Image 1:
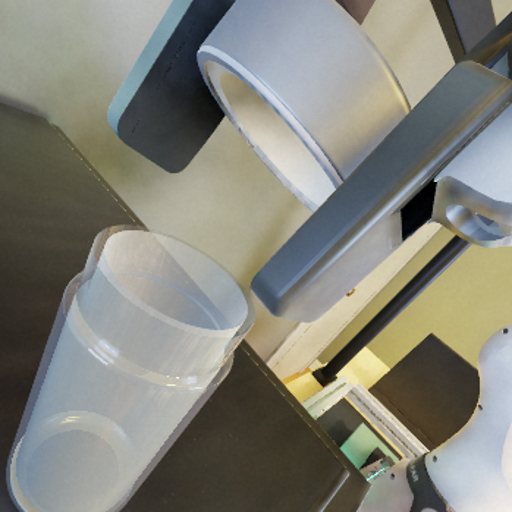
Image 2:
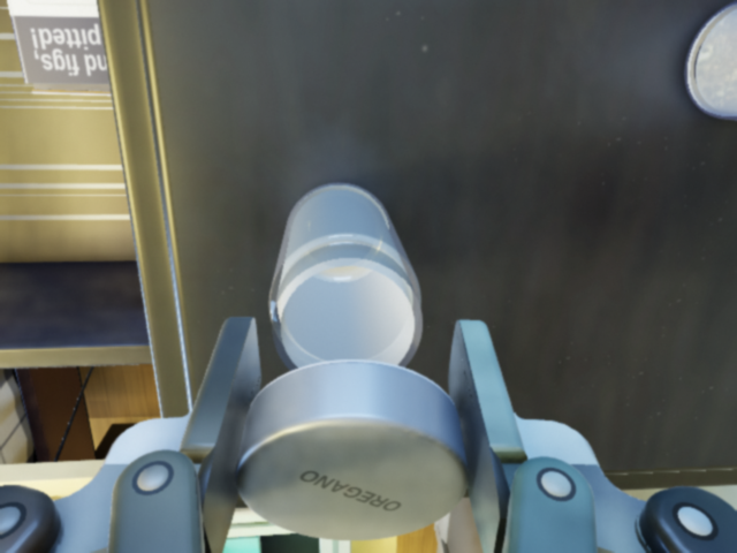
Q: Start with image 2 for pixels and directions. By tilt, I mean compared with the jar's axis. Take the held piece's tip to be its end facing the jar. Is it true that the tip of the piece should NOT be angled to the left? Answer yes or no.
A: no

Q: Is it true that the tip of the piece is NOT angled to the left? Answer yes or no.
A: yes

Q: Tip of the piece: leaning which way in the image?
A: Right

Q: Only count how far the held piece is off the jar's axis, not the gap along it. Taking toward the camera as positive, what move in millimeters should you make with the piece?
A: 8 mm

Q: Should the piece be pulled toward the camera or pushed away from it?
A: pulled

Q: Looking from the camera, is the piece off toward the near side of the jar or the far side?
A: Far side

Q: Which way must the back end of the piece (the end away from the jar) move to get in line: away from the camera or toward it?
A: Toward it
